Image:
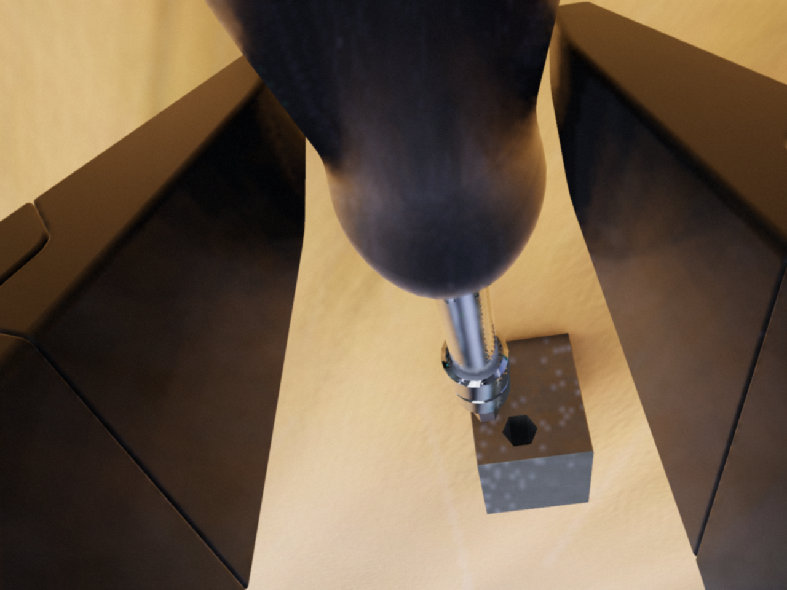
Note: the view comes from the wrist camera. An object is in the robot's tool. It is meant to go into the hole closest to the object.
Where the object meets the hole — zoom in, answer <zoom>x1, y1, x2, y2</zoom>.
<zoom>390, 320, 560, 490</zoom>
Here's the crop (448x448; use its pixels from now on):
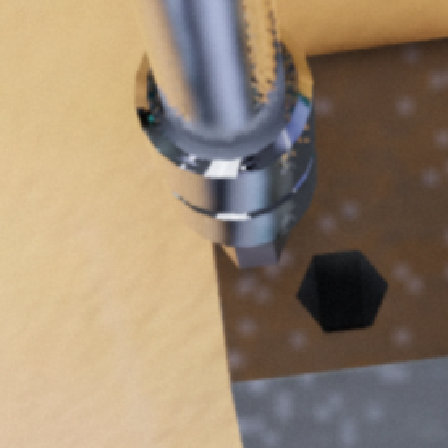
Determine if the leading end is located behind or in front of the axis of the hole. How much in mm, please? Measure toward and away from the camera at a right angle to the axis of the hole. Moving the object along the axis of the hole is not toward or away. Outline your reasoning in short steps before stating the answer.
Leading end at (254, 236), hole at (342, 290)
Gap along the axis ≈ 16.2 mm
Pushed straight in, it lands at (265, 306)
Its miss has a component of 7.8 px toward the viewer
Scale that way ≈ 9.46 px/mm
Offset = 7.8 / 9.46 = 0.8 mm
=> In front, 0.8 mm
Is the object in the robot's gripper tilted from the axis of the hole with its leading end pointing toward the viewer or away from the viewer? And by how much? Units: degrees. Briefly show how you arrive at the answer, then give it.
If it were straight, the object would be seen about 25° from end-on
It's seen about 14° from end-on
Its rear end leans 25 - 14 = 11° toward the viewer, so its leading end points away from the viewer
=> Away, 11°
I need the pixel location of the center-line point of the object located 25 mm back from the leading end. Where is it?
(239, 165)
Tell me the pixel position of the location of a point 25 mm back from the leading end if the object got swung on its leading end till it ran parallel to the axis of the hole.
(234, 109)
